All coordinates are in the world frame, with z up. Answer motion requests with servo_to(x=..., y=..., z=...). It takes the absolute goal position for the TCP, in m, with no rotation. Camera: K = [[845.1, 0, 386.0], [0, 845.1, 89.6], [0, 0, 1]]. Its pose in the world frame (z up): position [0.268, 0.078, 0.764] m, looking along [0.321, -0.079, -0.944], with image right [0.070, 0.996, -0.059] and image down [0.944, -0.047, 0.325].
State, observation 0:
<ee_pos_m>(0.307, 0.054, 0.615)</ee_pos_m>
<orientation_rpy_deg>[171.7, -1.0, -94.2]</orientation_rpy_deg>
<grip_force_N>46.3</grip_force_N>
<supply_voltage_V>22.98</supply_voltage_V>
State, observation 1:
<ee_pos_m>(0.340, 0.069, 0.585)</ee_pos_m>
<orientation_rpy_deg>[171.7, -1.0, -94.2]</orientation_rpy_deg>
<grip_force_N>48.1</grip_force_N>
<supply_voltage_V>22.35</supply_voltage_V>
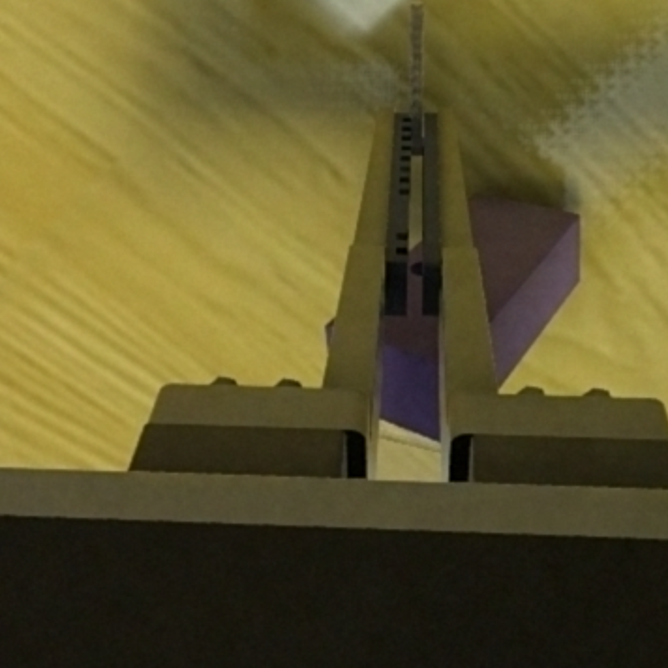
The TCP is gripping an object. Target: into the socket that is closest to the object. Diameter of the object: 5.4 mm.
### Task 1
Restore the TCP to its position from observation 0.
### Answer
servo_to(x=0.307, y=0.054, z=0.615)
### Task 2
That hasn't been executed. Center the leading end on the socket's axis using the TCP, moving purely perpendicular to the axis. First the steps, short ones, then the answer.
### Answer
Now at (0.340, 0.069, 0.585)
Move by (0.000, 0.000, 0.004)
x: 0.340 + 0.000 = 0.340
y: 0.069 + 0.000 = 0.069
z: 0.585 + 0.004 = 0.589
Final answer: servo_to(x=0.340, y=0.069, z=0.589)
